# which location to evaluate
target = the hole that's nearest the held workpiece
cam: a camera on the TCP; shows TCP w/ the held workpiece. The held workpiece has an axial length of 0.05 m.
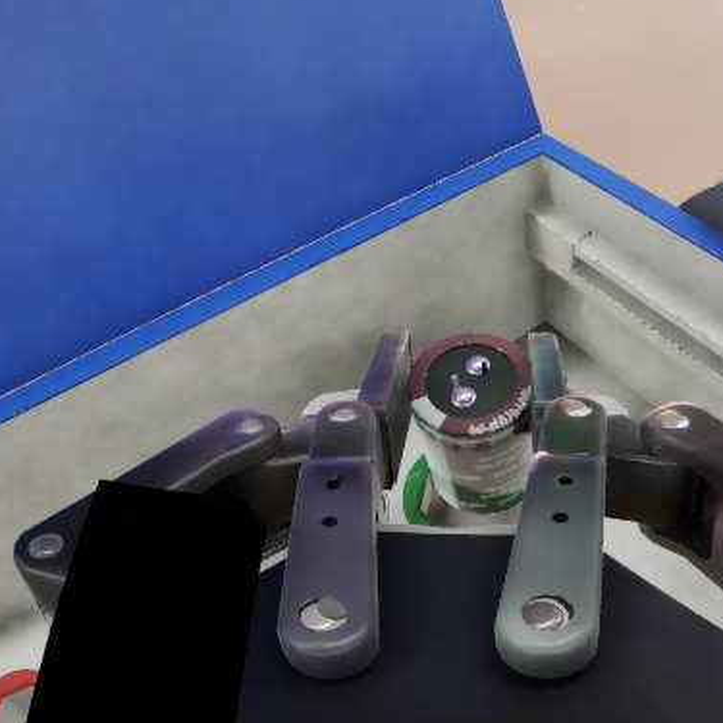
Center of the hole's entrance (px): (476, 492)
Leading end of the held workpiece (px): (485, 470)
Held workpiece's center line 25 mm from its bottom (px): (478, 426)
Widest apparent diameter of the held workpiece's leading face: 105 px
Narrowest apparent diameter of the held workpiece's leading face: 89 px
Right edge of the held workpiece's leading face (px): (536, 461)
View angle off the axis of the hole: 29°
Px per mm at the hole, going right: 3.4
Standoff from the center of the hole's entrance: 6.4 mm
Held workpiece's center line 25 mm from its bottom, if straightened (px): (477, 423)
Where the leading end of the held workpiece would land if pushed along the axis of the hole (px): (486, 480)
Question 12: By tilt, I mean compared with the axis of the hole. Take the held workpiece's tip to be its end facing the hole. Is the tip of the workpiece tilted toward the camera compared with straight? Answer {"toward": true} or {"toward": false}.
{"toward": false}
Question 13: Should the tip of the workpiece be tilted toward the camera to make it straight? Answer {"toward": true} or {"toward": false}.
{"toward": true}
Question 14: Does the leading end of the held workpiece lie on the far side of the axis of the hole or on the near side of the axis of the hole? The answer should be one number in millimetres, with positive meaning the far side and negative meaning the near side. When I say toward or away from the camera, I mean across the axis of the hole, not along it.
+3.6
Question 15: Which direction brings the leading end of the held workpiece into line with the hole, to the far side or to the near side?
Near side
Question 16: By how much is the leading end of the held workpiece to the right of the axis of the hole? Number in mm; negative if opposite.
+3.8
